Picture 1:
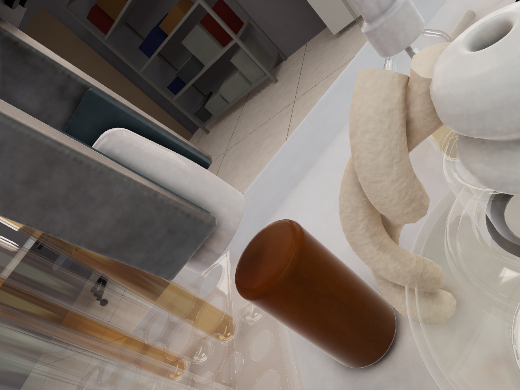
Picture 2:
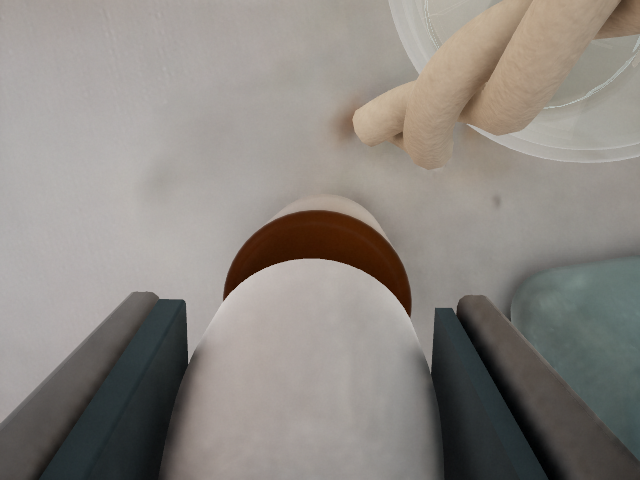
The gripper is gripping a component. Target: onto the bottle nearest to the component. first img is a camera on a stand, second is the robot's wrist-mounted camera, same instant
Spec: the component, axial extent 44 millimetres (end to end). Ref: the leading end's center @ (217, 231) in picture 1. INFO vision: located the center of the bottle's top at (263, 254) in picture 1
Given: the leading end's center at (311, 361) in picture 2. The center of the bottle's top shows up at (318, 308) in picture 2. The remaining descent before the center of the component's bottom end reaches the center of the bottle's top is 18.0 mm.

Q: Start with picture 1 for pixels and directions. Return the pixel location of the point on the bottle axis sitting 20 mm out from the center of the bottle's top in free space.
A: (220, 221)
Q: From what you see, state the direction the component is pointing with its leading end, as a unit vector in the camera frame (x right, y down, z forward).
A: [0.77, 0.51, 0.38]
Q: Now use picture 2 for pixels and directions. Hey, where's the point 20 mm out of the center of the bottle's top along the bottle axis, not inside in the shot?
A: (315, 340)
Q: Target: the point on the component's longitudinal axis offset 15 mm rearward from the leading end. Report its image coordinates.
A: (307, 412)
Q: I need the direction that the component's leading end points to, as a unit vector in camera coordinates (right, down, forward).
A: [0.02, -0.22, 0.97]
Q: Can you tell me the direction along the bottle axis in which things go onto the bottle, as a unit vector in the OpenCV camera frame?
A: [0.01, -0.12, 0.99]
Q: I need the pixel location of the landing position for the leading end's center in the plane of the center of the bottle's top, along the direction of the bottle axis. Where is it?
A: (314, 329)
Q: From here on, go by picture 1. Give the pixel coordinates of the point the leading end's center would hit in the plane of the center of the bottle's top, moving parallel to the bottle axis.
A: (255, 259)
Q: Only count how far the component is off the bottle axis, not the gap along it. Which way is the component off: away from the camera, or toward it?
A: away
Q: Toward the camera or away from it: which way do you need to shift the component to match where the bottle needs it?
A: Toward
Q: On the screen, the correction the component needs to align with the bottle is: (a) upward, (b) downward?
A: (a) upward
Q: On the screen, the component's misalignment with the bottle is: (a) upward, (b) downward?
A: (b) downward
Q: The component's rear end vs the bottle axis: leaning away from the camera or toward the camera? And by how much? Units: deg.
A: 3 degrees away
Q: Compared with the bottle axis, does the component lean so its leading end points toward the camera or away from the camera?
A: toward
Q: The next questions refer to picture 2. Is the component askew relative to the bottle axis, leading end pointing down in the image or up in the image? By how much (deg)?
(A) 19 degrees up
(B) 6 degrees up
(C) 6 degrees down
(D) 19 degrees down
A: B
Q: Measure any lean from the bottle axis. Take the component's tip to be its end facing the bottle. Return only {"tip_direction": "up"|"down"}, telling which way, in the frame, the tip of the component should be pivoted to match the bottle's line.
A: {"tip_direction": "down"}
